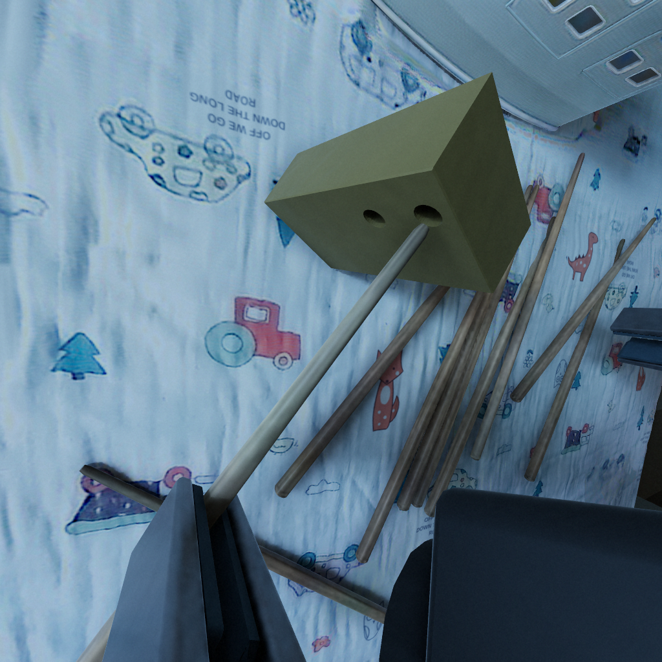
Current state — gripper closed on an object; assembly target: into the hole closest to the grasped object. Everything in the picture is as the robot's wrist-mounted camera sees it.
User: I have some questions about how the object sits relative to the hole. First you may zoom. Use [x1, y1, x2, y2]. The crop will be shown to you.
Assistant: [320, 160, 480, 320]
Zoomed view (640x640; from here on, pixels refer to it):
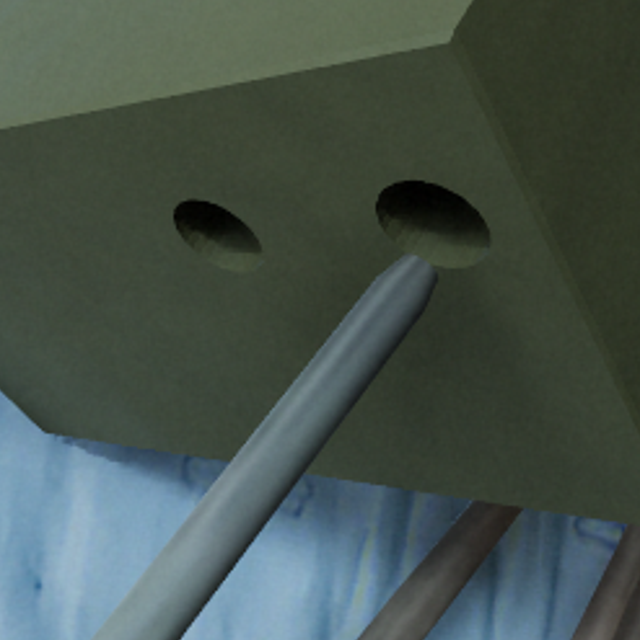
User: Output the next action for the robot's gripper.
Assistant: Swing the object's rear end 6° right and 10° closer to the camera, pivoting on its leading end. Then guide it straight in.
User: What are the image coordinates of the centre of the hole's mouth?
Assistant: (432, 225)
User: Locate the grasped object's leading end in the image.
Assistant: (420, 268)
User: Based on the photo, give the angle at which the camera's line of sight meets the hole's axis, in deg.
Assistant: 56
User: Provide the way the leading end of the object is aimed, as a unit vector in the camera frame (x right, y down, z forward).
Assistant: [0.60, -0.79, -0.07]
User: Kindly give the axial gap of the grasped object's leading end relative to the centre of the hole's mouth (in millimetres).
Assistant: 3.2
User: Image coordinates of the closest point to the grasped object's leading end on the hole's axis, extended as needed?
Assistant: (406, 267)
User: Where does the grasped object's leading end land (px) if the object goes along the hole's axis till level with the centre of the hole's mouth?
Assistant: (445, 226)
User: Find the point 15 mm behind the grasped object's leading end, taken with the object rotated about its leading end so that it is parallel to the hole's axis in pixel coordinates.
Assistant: (299, 468)
